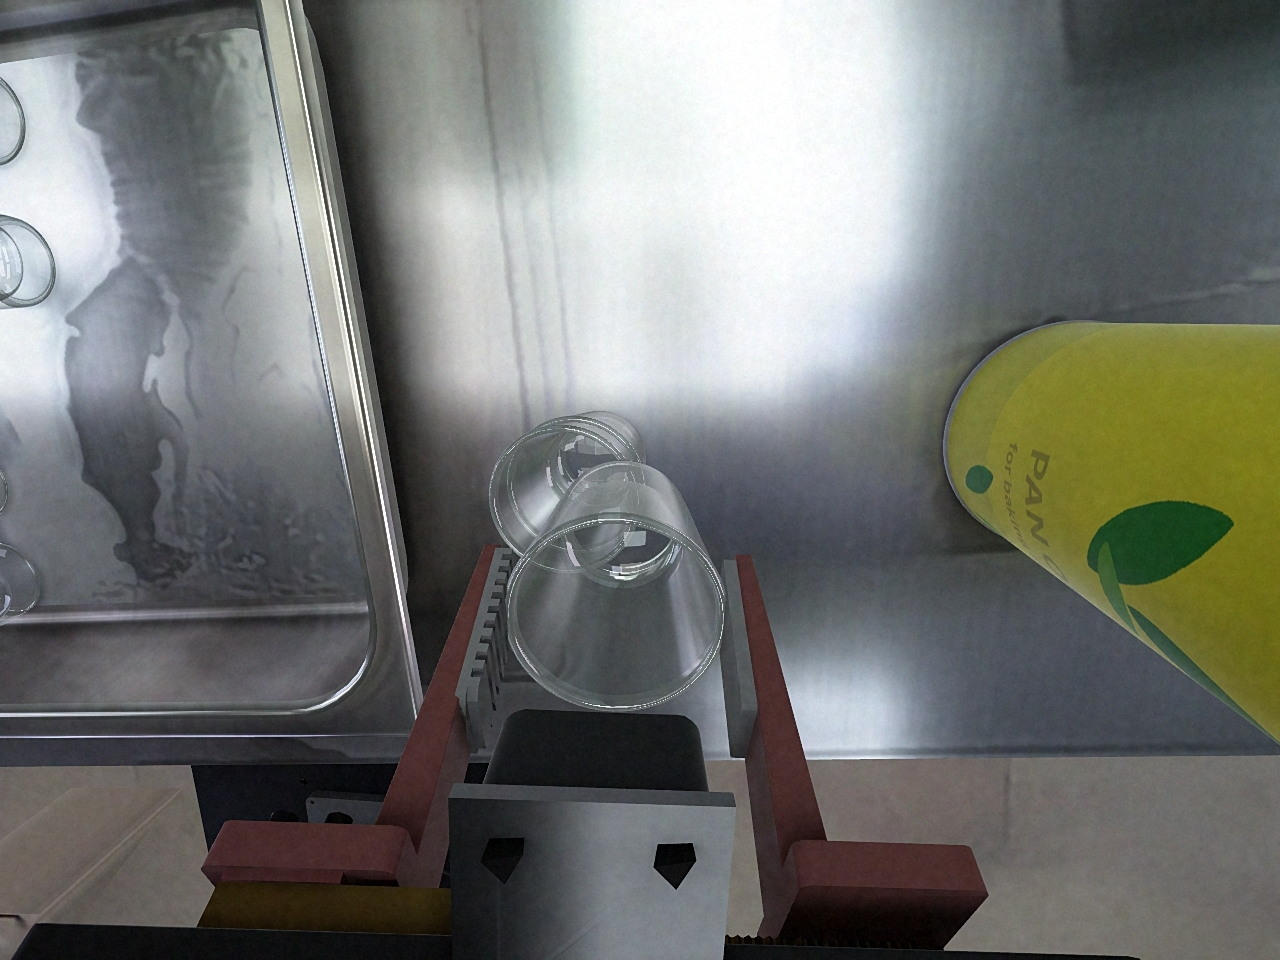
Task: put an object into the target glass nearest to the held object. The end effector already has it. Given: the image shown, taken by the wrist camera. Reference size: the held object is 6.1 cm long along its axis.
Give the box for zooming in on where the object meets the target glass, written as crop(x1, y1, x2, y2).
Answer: crop(500, 380, 940, 820)
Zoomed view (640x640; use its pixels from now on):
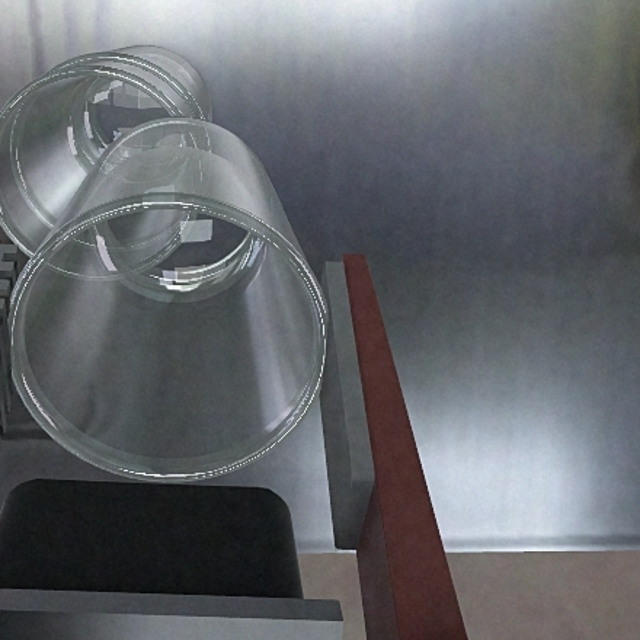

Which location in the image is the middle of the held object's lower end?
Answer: (179, 201)

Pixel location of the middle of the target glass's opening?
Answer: (91, 177)

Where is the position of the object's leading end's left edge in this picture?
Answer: (88, 202)

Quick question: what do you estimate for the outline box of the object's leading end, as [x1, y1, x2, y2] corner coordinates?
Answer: [88, 114, 270, 283]

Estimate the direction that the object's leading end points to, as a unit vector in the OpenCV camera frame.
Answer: [0.01, -0.34, 0.94]

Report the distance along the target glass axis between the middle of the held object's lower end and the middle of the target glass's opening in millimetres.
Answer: 11.2 mm

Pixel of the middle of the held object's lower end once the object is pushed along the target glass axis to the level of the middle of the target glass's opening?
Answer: (185, 187)

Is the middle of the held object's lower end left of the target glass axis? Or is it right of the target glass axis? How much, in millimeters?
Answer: right, 22.0 mm

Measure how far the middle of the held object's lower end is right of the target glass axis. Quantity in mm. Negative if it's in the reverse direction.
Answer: 22.0

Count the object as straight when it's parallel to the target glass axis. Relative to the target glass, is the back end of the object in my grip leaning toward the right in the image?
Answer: Yes

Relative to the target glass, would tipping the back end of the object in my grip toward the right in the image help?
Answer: No

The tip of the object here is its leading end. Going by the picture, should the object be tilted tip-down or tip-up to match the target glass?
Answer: tip-down

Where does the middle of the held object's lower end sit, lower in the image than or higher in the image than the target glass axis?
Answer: lower

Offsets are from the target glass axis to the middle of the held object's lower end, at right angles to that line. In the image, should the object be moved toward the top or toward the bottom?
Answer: Top

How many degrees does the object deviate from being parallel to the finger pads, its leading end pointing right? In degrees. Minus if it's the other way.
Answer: 0.6
